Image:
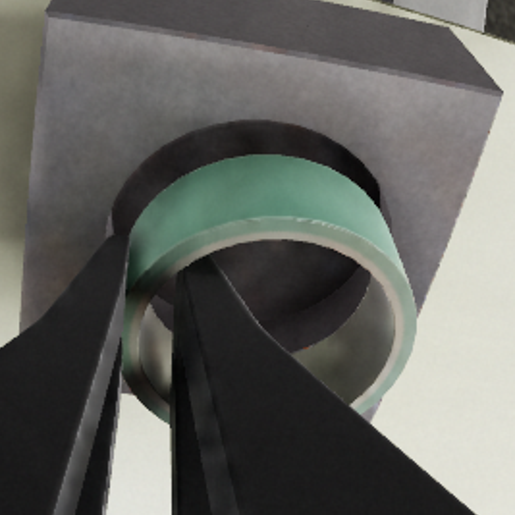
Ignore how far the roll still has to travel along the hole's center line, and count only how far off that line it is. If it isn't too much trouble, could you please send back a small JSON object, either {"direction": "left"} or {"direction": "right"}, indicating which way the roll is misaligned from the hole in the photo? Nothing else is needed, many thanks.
{"direction": "right"}
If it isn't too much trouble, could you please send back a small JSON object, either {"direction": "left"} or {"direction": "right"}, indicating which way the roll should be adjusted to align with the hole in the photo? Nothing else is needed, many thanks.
{"direction": "left"}
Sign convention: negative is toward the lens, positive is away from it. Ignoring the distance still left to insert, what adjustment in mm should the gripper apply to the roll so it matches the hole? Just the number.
-2.3
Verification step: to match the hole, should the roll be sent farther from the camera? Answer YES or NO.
NO
